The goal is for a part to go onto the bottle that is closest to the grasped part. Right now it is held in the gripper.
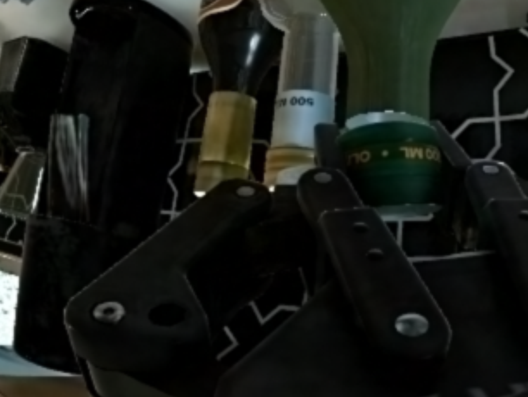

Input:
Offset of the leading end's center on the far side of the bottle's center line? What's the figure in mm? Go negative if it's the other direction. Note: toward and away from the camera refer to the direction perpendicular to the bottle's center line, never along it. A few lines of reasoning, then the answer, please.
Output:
Leading end at x=386, y=136, bottle at x=387, y=125
Gap along the axis ≈ 3.3 mm
Pushed straight on, it lands at x=386, y=125
Its miss has a component of 0.1 px towards the camera
Scale that way ≈ 1.02 px/mm
Offset = 0.1 / 1.02 = 0.1 mm
So: -0.1
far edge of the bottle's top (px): x=386, y=137
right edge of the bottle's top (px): x=429, y=126
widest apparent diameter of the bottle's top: 84 px
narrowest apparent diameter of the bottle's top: 26 px
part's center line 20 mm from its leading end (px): x=390, y=202
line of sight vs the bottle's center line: 72°
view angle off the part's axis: 74°
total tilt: 7°
